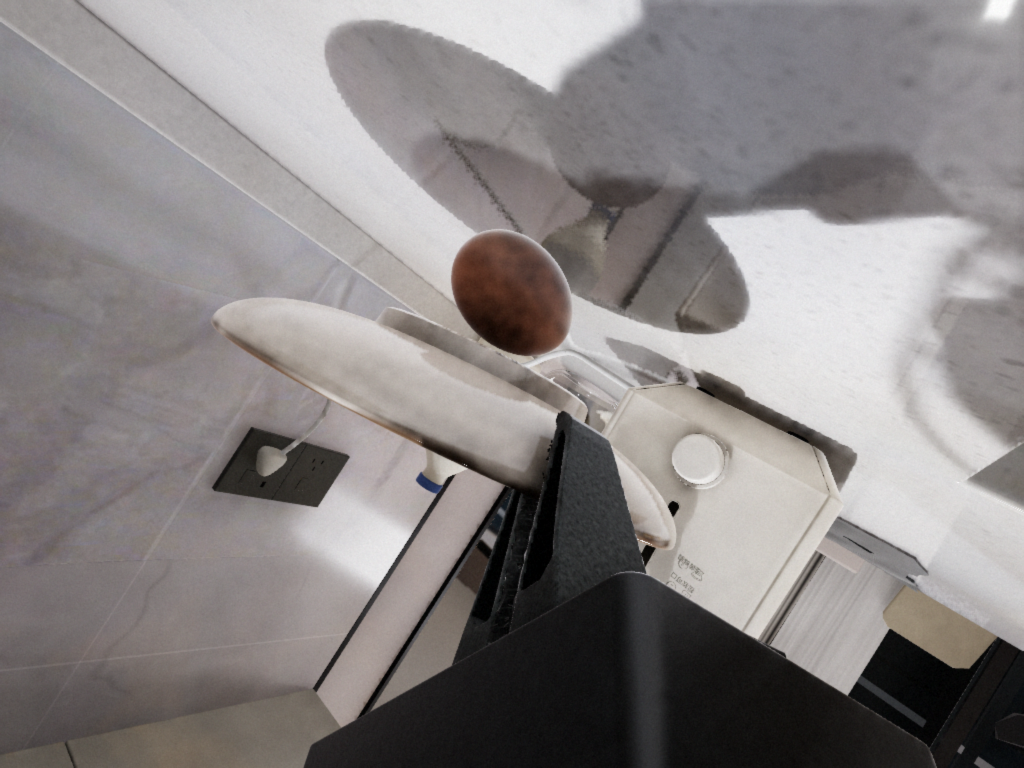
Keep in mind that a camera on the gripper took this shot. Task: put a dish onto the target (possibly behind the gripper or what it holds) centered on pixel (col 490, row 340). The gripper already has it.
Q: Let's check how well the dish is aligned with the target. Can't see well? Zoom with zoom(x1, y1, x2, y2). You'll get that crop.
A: zoom(320, 220, 640, 540)
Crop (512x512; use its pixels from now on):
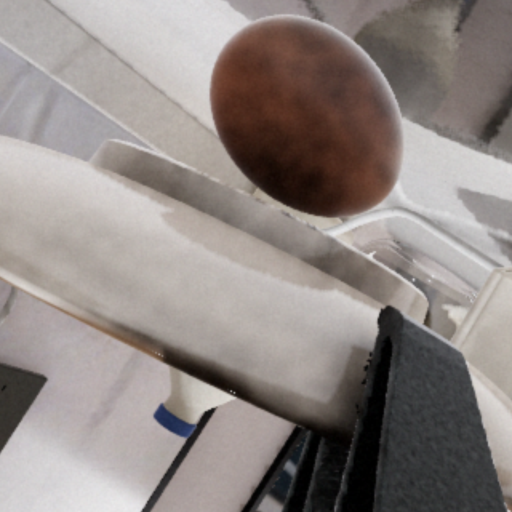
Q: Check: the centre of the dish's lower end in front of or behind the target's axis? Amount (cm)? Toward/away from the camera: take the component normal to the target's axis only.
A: Unclear from this view: somewhere between 0.80 cm in front and 1.70 cm behind. I'd look again from closer, or from another side.
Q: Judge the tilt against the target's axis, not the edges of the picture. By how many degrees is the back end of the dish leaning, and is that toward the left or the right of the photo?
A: 5.9°, toward the right.
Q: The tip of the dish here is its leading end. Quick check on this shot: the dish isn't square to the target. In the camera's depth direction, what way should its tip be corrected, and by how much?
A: Toward the camera, 3.1°
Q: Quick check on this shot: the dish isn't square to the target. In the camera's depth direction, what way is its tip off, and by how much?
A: Away from the camera, 3.1°
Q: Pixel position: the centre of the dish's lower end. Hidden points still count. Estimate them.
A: (270, 224)
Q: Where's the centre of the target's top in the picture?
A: (273, 192)
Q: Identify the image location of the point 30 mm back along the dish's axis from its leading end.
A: (215, 333)
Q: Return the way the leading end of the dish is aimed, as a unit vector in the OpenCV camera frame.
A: [0.45, -0.89, 0.07]
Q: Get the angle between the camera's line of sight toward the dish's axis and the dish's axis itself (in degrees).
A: 85.0 deg
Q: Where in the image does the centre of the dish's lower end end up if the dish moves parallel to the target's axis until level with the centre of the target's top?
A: (286, 199)
